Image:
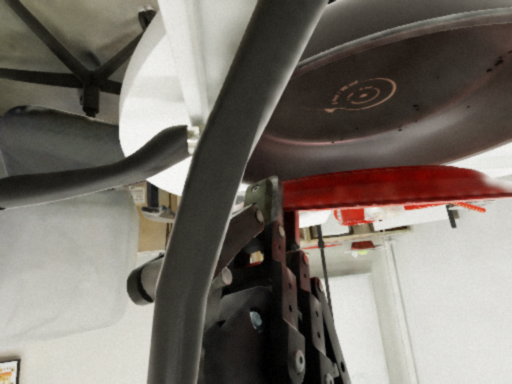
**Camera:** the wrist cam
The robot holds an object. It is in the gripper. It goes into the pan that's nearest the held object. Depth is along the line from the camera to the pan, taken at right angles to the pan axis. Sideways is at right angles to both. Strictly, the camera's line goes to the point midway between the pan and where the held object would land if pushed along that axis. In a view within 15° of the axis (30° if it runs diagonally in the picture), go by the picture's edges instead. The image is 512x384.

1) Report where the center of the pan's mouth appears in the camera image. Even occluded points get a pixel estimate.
(371, 147)

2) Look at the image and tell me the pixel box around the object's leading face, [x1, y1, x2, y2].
[272, 165, 461, 189]

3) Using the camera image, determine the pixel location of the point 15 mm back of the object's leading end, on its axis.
(359, 197)

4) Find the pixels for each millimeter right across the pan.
1.2

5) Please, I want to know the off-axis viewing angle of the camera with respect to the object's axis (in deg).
84.8

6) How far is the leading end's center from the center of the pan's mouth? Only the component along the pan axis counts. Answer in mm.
32 mm

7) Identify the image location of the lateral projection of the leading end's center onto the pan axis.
(378, 180)

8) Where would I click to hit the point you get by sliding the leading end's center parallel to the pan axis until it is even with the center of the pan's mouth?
(352, 146)

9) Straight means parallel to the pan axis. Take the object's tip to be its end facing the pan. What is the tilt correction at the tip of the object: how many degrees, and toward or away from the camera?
7.3° away from the camera

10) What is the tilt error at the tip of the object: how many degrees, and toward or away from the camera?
7.3° toward the camera

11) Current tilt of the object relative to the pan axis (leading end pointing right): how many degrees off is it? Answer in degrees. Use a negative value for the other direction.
+5.1

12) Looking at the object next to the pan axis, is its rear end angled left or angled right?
left

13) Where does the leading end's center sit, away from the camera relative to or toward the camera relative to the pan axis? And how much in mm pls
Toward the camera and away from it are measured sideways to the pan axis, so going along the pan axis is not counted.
Can't tell exactly from this view: probably between 20 mm toward and 7 mm toward. A closer look or another angle would help.
